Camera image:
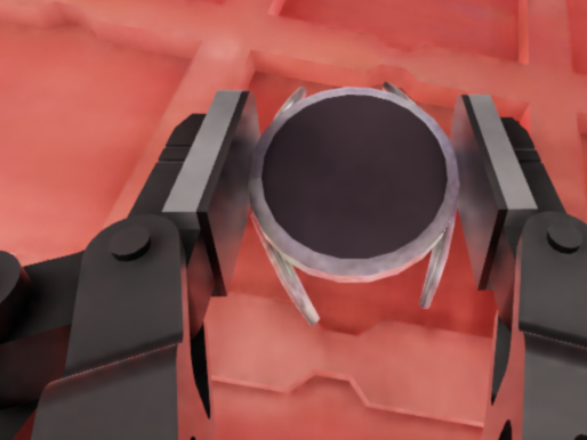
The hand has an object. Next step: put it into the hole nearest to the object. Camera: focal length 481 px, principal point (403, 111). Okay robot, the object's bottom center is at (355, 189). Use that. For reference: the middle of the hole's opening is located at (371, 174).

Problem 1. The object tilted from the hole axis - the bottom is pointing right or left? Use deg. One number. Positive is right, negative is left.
2
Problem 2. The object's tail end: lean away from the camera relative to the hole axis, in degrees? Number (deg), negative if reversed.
-1
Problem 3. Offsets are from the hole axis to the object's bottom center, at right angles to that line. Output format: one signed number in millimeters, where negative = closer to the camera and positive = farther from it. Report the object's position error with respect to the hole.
-12.2
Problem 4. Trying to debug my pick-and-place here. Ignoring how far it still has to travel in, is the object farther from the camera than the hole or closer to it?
Closer
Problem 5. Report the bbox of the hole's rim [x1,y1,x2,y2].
[138, 39, 537, 367]
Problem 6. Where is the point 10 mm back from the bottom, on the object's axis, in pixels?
(356, 168)
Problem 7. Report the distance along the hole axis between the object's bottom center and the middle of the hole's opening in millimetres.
14.8 mm
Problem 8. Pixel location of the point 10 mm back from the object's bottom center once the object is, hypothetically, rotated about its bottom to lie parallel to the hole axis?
(357, 168)
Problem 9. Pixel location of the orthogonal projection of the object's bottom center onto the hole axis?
(376, 147)
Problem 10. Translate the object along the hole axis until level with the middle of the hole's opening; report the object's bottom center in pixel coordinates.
(352, 214)
